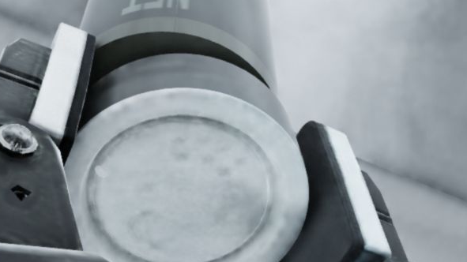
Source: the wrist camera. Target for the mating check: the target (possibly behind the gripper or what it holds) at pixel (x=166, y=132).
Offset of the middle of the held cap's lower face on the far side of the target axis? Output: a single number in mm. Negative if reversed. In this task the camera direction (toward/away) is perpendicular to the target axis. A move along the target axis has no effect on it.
1.4
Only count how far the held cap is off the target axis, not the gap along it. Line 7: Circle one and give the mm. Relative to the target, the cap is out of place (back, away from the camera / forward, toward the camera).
Back, away from the camera, 1.4 mm
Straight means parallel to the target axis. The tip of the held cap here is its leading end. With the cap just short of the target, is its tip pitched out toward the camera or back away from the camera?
Back away from the camera
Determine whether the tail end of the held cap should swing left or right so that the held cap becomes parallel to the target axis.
left
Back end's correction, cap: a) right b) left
b
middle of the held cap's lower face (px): (178, 160)
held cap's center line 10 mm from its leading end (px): (180, 193)
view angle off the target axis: 36°
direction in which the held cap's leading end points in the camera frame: [-0.01, -0.48, 0.88]
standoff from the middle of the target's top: 5.8 mm
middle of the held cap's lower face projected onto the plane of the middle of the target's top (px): (180, 140)
